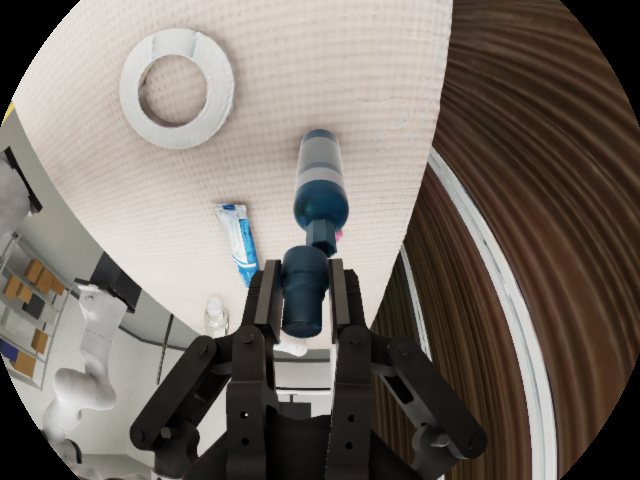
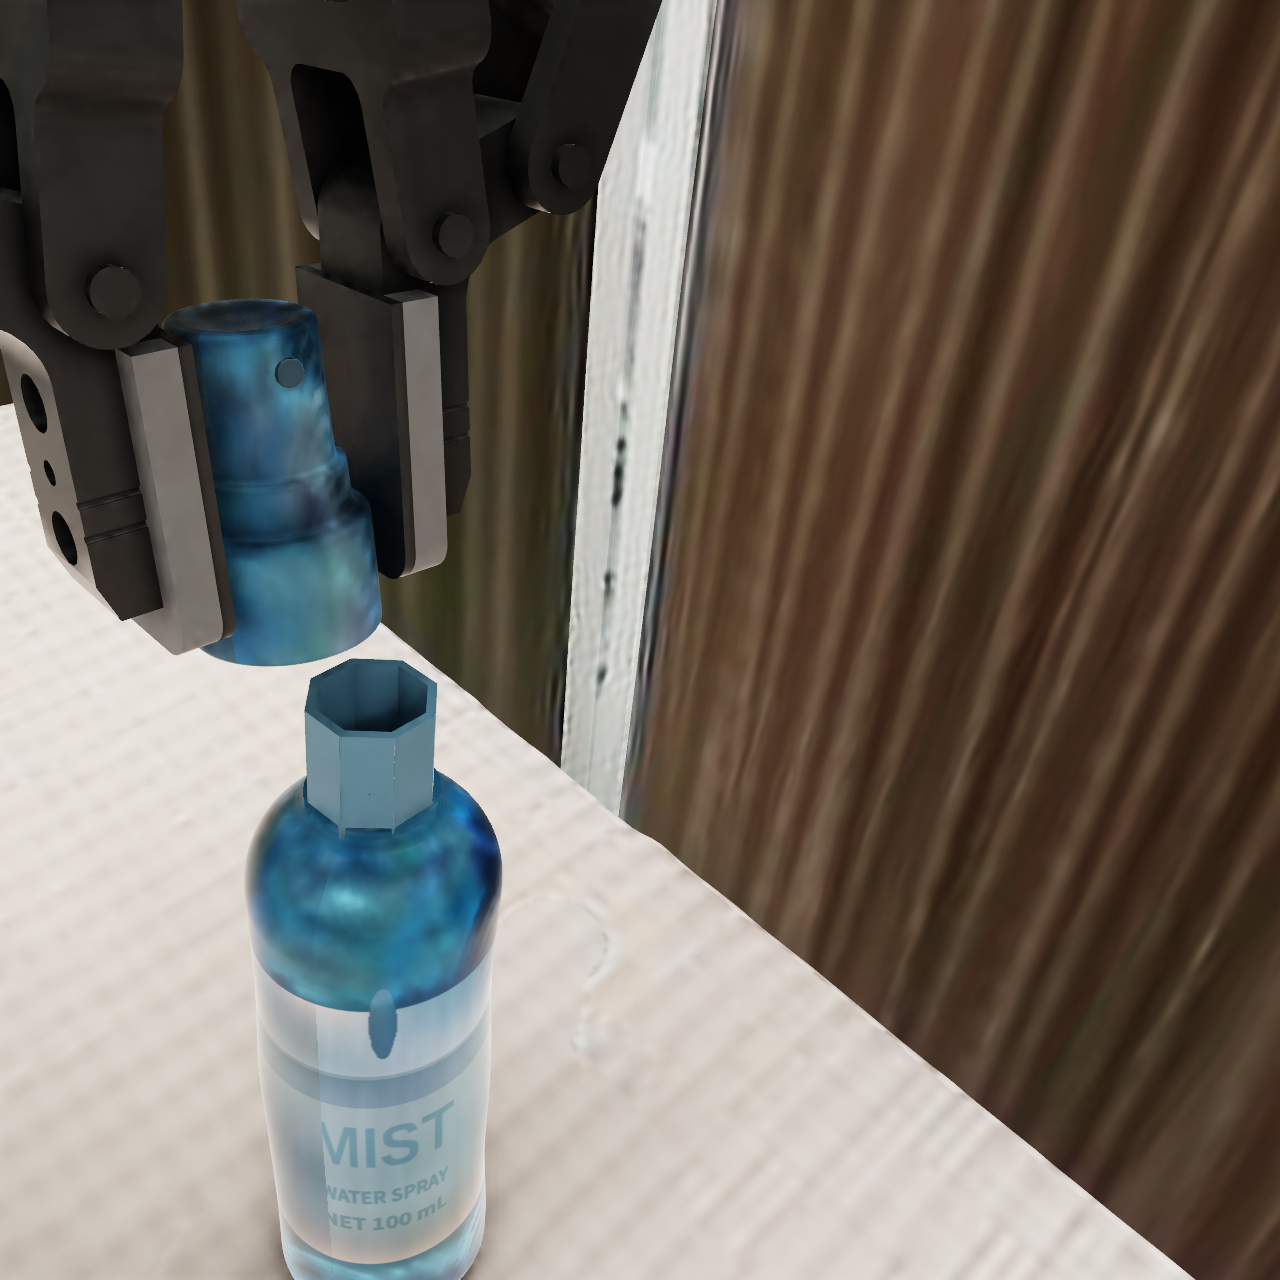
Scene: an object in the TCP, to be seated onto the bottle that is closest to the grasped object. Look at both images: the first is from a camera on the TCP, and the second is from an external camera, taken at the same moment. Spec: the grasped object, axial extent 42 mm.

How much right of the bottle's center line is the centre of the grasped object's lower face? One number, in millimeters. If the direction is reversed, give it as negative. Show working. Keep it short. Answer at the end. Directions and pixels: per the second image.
Leading end at [287, 625], bottle at [371, 695]
Gap along the axis ≈ 11.7 mm
Pushed straight on, it lands at [291, 694]
Its miss has a component of 79.9 px left
Scale that way ≈ 7.39 px/mm
Offset = 79.9 / 7.39 = 10.8 mm
Answer: -10.8

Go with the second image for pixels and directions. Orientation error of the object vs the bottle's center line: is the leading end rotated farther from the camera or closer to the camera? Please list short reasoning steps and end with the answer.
If it were straight, the object would be seen about 55° from end-on
It's seen about 62° from end-on
Its back end leans 62 - 55 = 7° farther from the camera, so its leading end points closer to the camera
Answer: Closer

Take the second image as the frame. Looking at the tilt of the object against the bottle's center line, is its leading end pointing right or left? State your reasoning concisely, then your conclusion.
Leading end at [287, 625]
30 mm back along its center line: [261, 409]
If it were straight, that would be at [275, 420]
The difference has a component of 14.6 px left
At about 8.58 px/mm, that's 14.6 / 8.58 = 1.7 mm
Its back end leans asin(1.7 / 30) = 3° that way, so its leading end points right
Answer: Right
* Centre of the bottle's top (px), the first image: [321, 250]
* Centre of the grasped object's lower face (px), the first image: [305, 260]
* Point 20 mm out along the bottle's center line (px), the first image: [322, 279]
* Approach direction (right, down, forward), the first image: [-0.01, -0.76, 0.64]
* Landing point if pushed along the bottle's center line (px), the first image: [306, 243]
